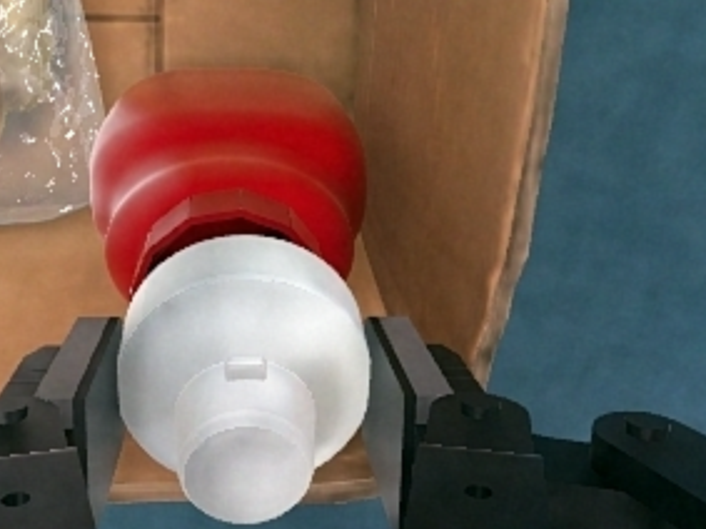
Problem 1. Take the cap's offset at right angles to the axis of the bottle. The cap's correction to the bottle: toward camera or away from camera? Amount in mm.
Toward camera, 5 mm.

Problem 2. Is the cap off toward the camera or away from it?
away

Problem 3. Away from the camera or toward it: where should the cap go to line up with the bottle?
Toward it

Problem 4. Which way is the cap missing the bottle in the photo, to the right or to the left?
It's missing it to the right.

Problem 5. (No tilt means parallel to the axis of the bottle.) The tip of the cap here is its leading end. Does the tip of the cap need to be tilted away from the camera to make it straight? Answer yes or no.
yes

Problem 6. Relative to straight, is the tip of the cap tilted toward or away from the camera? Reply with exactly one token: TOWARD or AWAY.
TOWARD

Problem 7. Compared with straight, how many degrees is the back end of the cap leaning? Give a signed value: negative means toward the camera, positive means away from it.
+7°
